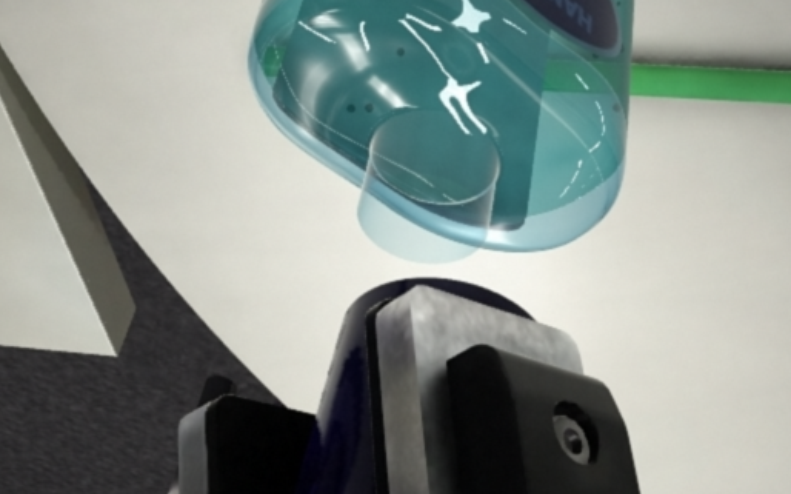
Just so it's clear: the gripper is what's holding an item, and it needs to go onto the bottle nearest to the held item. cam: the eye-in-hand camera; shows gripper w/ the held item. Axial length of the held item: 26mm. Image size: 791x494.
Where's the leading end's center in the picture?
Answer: (445, 345)
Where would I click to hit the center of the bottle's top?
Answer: (437, 157)
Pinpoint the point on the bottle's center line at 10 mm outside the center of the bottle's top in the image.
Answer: (424, 219)
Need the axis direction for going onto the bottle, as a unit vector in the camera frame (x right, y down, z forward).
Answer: [0.18, -0.76, 0.62]
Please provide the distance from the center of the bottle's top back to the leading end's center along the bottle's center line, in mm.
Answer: 24.9
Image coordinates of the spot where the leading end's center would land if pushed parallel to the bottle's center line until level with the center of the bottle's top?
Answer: (474, 177)
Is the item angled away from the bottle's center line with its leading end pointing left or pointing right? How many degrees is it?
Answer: 1° right
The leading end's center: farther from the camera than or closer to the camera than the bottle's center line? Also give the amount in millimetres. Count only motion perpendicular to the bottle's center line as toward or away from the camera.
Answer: 2.2 mm farther
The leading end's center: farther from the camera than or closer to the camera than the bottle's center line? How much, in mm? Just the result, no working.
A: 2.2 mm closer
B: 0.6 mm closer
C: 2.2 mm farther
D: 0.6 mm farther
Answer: C
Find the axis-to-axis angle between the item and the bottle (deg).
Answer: 1
